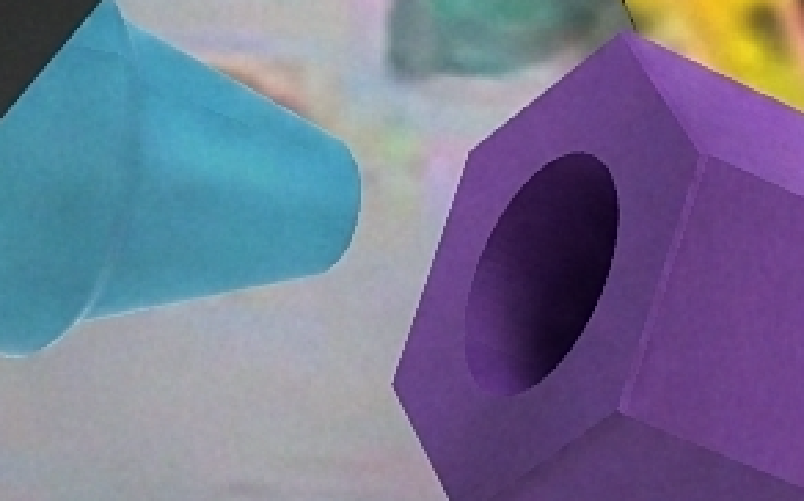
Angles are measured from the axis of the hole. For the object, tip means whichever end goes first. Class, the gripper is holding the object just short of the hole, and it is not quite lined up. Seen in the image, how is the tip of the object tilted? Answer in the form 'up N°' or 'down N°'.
up 12.7°
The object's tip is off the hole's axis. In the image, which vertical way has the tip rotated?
Up
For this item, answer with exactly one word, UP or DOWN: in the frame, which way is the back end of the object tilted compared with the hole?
DOWN
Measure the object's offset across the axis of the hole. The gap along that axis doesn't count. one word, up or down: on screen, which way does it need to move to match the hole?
up
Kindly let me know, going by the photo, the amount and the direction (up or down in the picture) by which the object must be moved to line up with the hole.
Up, 2 mm
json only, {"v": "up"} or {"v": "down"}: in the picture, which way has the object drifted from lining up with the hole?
{"v": "down"}
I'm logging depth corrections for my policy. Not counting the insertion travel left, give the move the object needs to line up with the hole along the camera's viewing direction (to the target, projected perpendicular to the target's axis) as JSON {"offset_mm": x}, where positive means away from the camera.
{"offset_mm": 2}
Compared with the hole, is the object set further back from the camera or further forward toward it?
Further forward
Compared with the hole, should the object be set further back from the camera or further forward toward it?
Further back
